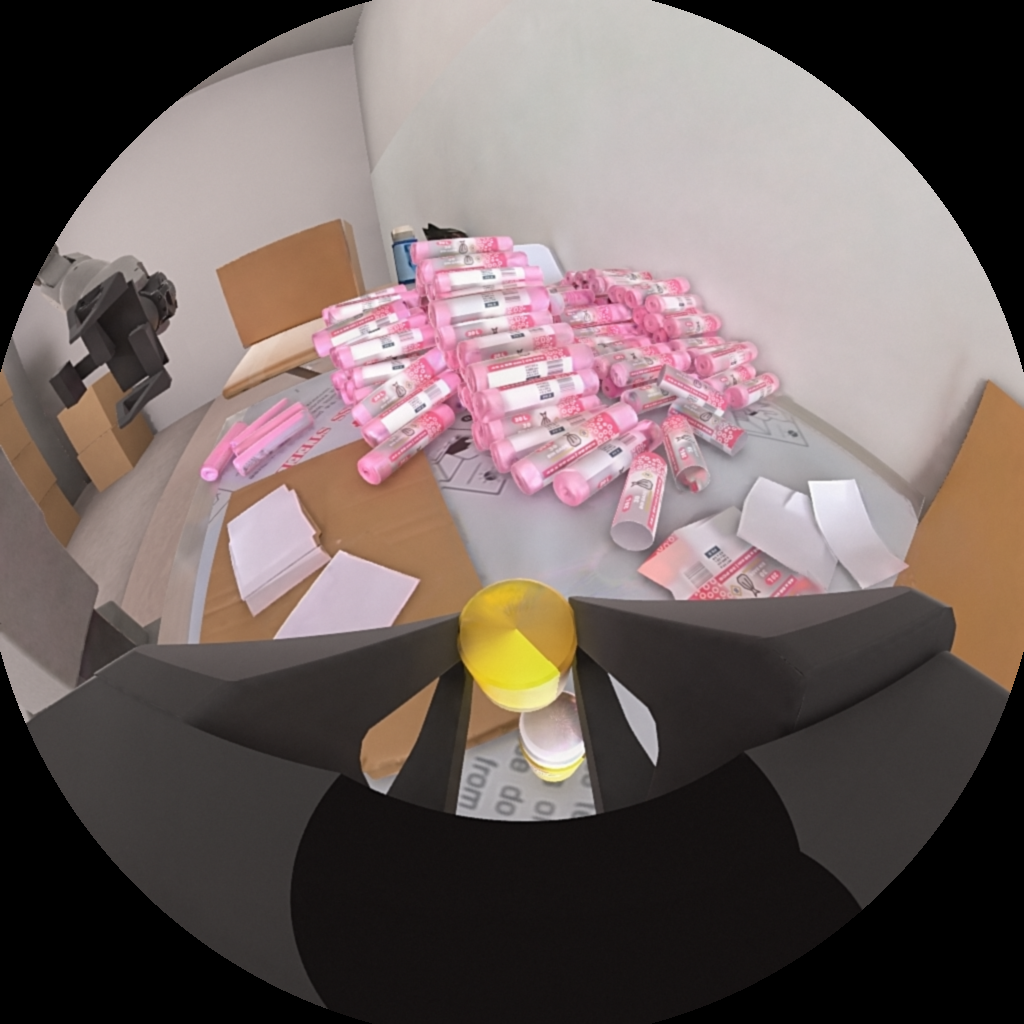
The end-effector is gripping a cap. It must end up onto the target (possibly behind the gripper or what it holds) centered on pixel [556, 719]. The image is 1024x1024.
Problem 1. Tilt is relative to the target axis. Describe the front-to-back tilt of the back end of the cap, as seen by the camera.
Leaning toward the camera
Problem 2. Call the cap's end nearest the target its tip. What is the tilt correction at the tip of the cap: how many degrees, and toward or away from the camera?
5° toward the camera
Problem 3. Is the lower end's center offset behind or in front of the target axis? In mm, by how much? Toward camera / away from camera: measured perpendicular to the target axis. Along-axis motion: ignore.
behind, 15.4 mm
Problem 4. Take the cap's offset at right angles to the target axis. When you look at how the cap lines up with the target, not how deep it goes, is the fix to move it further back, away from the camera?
No
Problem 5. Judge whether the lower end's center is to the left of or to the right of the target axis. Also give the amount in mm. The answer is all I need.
left, 7.5 mm
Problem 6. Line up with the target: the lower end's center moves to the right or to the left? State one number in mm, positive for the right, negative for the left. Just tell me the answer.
7.5
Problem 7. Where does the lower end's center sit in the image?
(522, 667)
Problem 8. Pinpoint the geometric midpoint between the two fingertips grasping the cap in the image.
(519, 629)
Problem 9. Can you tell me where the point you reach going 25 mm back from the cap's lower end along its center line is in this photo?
(517, 635)
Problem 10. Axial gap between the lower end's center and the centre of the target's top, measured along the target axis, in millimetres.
Can't tell exactly from nearly end-on: probably 1 to 12 mm. A look from the side would help.
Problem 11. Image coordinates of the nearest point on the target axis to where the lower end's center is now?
(556, 716)
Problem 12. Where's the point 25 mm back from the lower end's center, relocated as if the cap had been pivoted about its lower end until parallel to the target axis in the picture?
(514, 627)
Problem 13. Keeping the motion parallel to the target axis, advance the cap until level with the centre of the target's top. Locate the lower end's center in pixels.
(523, 672)
